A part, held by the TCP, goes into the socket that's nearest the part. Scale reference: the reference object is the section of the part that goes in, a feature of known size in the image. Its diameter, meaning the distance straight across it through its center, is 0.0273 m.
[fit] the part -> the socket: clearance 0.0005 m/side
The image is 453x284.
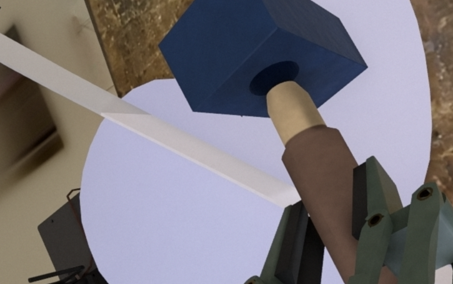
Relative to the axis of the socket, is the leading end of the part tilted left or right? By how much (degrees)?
Right, 1 deg

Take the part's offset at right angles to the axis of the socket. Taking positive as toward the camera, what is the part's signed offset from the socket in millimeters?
-9.2 mm

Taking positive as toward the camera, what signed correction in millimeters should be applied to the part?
+9.2 mm

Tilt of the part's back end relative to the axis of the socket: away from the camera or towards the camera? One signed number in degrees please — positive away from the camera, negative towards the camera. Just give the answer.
-1
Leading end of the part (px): (281, 89)
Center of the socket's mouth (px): (274, 79)
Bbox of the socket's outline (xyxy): [249, 60, 299, 95]
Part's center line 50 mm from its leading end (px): (323, 170)
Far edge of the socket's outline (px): (280, 89)
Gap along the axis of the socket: 2.5 mm
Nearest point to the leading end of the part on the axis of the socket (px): (277, 83)
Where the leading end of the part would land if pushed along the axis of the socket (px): (278, 86)
